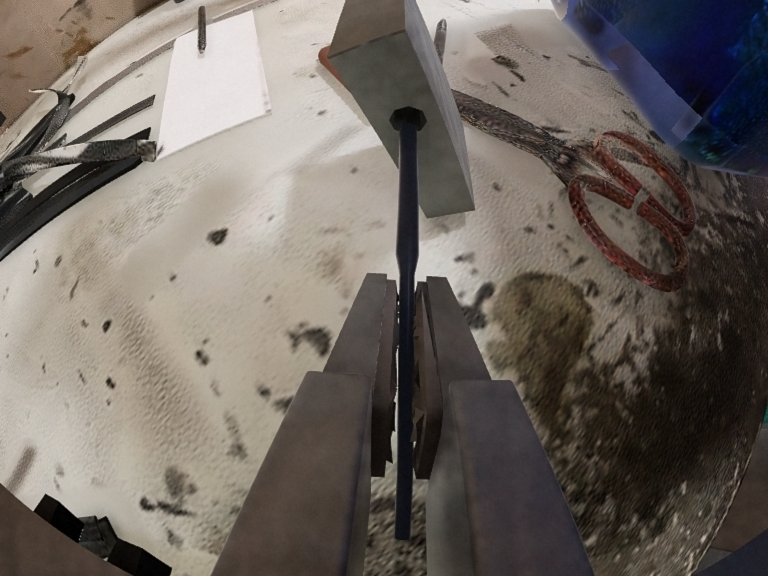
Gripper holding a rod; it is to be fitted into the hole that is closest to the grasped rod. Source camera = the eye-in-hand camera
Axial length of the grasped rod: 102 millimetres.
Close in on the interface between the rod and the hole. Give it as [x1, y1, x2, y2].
[350, 80, 470, 200]
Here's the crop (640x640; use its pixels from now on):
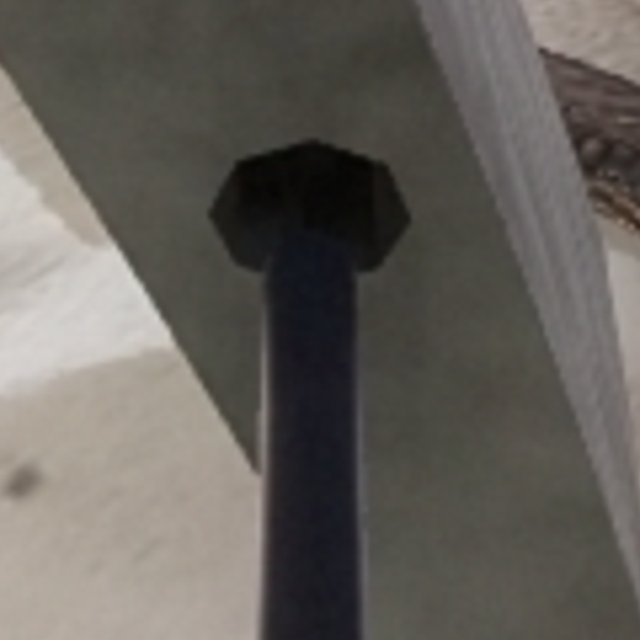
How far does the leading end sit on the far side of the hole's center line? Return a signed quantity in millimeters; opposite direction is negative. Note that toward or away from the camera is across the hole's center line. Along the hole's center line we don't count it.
1.7
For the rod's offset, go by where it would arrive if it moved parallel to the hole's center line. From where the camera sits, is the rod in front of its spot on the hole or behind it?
behind
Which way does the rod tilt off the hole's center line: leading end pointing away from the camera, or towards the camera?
away
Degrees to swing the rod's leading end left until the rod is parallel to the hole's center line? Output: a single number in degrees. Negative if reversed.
0.2
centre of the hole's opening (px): x=309, y=216
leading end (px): x=309, y=265
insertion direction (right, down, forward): [0.03, -0.93, 0.36]
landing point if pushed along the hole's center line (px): x=309, y=238
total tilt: 7.4°
